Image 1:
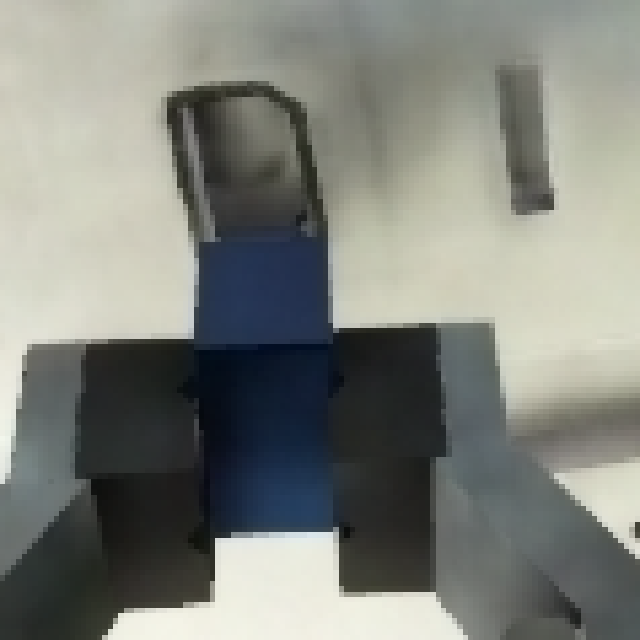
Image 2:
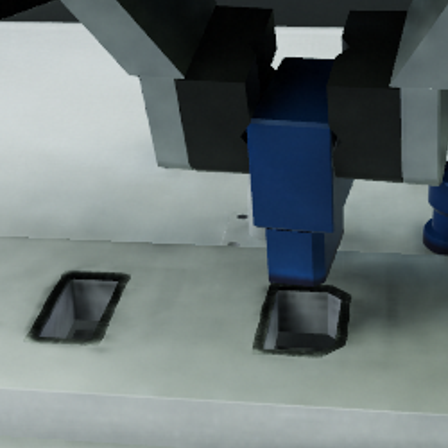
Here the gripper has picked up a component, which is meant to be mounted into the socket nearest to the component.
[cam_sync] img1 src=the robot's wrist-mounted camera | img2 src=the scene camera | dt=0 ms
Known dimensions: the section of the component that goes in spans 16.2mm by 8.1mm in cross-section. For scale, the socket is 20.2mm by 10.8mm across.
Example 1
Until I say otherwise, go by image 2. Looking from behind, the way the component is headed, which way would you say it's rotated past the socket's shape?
Clockwise.

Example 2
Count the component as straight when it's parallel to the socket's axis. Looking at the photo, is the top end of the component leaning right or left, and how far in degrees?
Left, 2°

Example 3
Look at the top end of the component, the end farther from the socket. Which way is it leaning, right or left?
Left

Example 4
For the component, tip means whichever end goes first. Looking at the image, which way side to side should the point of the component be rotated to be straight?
Left

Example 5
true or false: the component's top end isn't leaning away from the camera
true

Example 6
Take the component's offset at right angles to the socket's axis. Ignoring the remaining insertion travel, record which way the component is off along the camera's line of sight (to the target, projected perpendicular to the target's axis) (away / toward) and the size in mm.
Toward, 5.6 mm

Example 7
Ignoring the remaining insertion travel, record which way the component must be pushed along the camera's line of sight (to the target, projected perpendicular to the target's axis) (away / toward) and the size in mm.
Away, 5.6 mm
